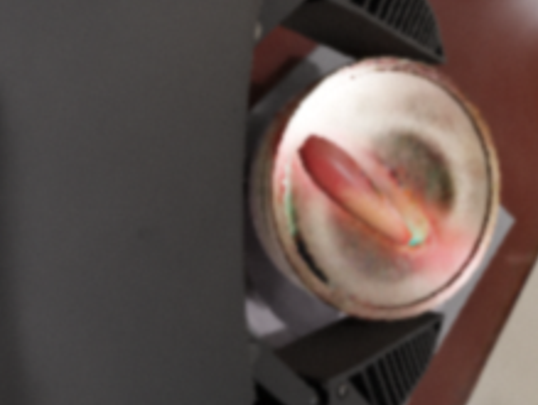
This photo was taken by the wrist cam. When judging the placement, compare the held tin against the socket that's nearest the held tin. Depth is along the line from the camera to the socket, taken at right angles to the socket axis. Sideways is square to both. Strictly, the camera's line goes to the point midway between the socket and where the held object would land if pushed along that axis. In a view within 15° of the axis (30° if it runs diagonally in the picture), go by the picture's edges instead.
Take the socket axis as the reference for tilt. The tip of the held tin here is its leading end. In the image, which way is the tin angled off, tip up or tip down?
Tip up
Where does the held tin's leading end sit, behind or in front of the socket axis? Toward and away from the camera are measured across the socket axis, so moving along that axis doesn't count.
behind
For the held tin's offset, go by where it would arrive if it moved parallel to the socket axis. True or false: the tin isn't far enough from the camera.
False
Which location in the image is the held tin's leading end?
[355, 188]
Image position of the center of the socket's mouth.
[347, 234]
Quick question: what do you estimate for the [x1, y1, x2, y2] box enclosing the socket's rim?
[240, 126, 439, 346]
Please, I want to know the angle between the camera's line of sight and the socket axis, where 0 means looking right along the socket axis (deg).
22.1
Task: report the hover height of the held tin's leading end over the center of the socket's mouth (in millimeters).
8.9
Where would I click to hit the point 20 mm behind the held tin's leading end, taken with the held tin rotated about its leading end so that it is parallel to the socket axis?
[378, 176]
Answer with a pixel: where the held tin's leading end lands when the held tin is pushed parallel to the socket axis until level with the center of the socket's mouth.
[346, 193]
